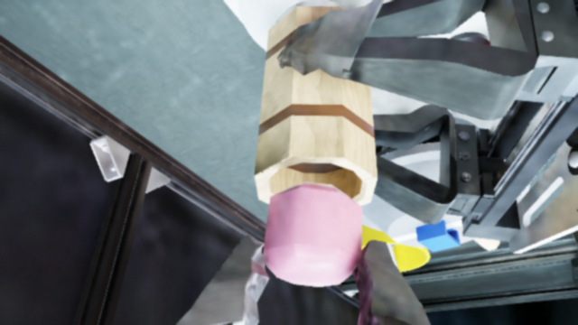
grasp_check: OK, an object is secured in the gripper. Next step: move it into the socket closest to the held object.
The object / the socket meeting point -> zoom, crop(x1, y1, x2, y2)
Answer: crop(160, 20, 460, 320)
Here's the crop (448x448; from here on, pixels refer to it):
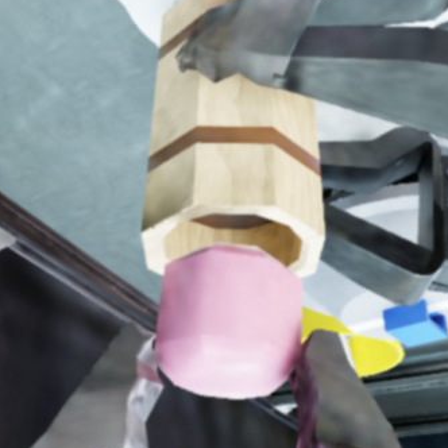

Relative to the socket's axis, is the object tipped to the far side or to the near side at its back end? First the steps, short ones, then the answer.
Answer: Leading end at (232, 264)
20 mm back along its center line: (225, 358)
If it were straight, that would be at (231, 357)
The difference has a component of 1.6 px to the far side
At about 1.89 px/mm, that's 1.6 / 1.89 = 0.8 mm
Its back end leans asin(0.8 / 20) = 2° that way, so its leading end points to the near side
Answer: far side

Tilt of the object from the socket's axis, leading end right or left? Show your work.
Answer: Leading end at (232, 264)
20 mm back along its center line: (225, 358)
If it were straight, that would be at (231, 357)
The difference has a component of 6.4 px left
At about 5.28 px/mm, that's 6.4 / 5.28 = 1.2 mm
Its back end leans asin(1.2 / 20) = 3° that way, so its leading end points right
Answer: right

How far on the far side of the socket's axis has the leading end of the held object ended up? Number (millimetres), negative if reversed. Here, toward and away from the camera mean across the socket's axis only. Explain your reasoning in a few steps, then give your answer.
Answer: Leading end at (232, 264), socket at (231, 254)
Gap along the axis ≈ 12.7 mm
Pushed straight in, it lands at (232, 212)
Its miss has a component of 41.8 px to the near side
Scale that way ≈ 2.27 px/mm
Offset = 41.8 / 2.27 = 18.4 mm
Answer: -18.4

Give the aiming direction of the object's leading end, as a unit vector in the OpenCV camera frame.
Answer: [0.10, -0.86, 0.50]

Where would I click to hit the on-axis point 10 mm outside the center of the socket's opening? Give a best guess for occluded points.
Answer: (230, 291)

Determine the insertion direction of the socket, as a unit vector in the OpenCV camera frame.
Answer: [0.04, -0.84, 0.54]

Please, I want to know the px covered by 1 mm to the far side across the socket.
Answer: 2.1
